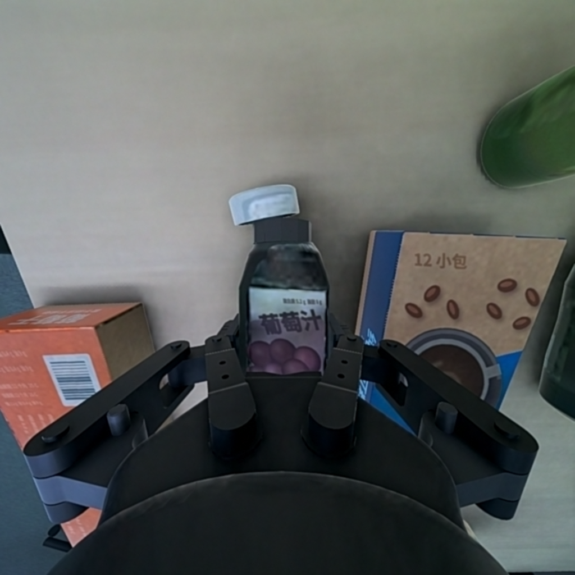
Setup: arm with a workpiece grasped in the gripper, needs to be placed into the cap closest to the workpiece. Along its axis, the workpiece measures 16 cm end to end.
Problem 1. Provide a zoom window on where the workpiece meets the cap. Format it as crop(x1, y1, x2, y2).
crop(190, 170, 440, 420)
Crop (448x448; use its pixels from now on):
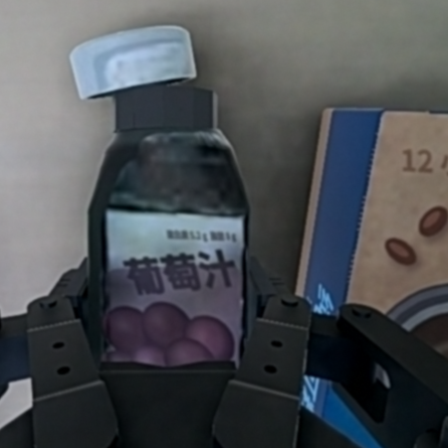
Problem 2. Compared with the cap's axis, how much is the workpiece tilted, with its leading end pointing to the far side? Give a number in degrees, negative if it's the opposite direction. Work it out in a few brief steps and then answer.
If it were straight, the workpiece would be seen about 88° from end-on
It's seen about 80° from end-on
Its back end leans 88 - 80 = 8° to the near side, so its leading end points to the far side
=> 8
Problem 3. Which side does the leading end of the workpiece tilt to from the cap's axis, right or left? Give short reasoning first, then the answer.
Leading end at (164, 95)
50 mm back along its center line: (166, 234)
If it were straight, that would be at (189, 227)
The difference has a component of 23.7 px left
At about 2.63 px/mm, that's 23.7 / 2.63 = 9.0 mm
Its back end leans asin(9.0 / 50) = 10° that way, so its leading end points right
=> right
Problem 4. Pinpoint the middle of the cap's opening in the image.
(138, 88)
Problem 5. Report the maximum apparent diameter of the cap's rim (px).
106
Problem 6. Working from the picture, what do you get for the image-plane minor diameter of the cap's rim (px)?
7
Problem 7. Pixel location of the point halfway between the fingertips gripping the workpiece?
(170, 281)
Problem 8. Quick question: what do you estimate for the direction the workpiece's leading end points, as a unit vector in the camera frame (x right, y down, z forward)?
[-0.01, -0.99, -0.12]
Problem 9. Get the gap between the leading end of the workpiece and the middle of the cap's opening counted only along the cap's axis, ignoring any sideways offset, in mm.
4.5
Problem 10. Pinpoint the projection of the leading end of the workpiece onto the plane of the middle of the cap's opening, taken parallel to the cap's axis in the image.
(162, 82)
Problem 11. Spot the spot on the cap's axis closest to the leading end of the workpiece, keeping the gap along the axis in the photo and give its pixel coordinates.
(141, 100)
